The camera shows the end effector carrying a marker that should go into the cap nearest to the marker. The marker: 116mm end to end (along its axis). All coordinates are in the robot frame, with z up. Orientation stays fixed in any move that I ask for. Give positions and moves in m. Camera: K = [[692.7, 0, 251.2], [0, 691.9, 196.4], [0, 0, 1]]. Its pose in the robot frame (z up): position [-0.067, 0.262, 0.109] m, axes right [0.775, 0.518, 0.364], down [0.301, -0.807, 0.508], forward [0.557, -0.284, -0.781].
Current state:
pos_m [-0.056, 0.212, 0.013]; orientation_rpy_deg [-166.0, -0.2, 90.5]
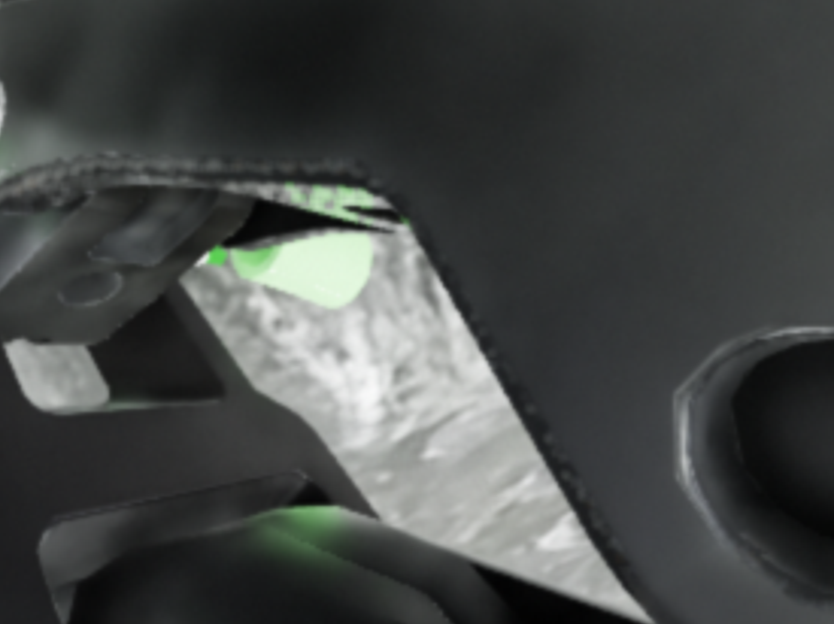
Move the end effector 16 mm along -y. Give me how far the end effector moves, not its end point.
[0.000, -0.016, 0.000]

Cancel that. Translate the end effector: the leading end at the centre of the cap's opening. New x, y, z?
[-0.051, 0.218, 0.012]
